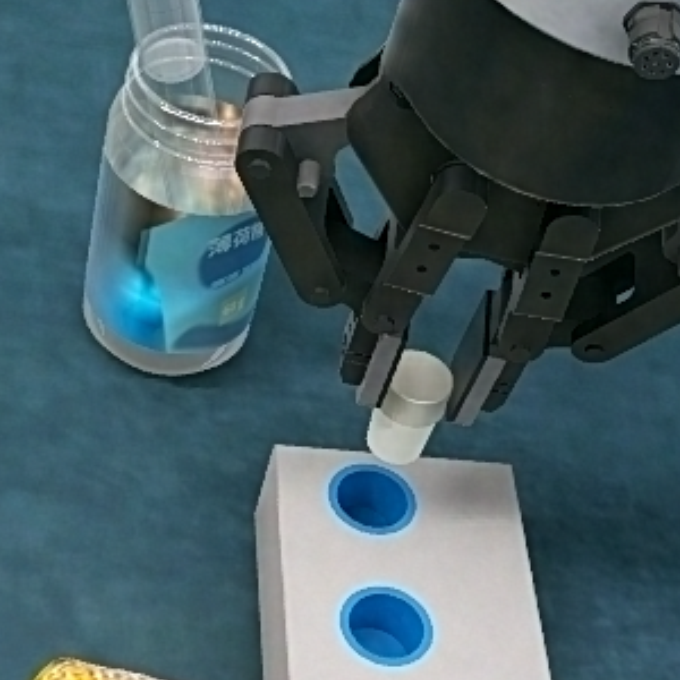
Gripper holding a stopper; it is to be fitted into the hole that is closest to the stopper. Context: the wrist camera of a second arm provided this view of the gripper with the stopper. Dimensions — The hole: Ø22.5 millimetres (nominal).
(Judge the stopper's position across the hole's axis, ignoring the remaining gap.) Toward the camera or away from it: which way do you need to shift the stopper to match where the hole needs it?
Away
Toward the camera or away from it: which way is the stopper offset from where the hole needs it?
Toward
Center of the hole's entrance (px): [372, 498]
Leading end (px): [393, 444]
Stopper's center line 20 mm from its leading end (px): [410, 398]
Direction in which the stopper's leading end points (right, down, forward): [-0.22, 0.65, 0.73]
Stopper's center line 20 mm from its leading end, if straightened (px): [409, 399]
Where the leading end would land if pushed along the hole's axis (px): [370, 506]
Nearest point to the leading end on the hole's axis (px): [394, 436]
